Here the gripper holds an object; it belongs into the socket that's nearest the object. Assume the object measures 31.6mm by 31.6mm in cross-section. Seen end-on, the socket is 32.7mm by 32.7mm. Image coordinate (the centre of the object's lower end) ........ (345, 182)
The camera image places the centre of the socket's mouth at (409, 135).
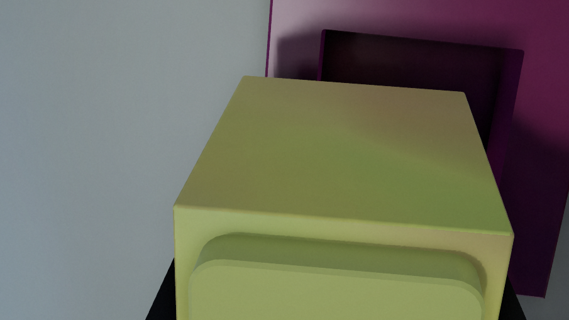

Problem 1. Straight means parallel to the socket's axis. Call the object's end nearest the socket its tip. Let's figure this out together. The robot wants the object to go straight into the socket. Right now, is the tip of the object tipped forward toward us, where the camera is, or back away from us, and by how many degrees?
Forward toward us, 5 degrees.

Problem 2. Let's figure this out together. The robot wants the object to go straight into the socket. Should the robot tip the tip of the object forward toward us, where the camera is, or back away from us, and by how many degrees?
Back away from us, 5 degrees.

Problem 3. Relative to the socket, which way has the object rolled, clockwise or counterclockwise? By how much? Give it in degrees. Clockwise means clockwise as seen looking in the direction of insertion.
2° counterclockwise

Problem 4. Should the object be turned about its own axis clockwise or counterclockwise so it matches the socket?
clockwise

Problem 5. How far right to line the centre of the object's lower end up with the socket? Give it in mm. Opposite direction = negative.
+10

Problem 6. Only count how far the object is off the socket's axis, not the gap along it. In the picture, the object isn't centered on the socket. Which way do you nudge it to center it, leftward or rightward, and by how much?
Rightward, 10 mm

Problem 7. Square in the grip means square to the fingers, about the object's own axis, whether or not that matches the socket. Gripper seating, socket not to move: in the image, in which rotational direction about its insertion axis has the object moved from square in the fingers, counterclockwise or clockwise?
Clockwise

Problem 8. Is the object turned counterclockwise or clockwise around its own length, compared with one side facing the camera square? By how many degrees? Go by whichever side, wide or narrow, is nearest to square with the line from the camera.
0°

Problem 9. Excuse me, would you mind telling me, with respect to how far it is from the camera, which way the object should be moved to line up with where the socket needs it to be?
Nearer the camera

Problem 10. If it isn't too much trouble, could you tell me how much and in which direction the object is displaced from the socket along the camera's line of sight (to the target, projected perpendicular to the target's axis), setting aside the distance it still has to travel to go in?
2 mm away from the camera
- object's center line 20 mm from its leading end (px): (339, 255)
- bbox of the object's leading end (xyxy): [240, 74, 465, 278]
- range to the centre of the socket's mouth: 11.9 cm

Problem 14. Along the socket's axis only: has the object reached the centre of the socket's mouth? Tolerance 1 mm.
no
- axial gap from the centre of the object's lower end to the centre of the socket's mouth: 15 mm
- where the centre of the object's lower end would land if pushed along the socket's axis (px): (348, 150)
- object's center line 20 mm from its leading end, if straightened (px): (339, 242)
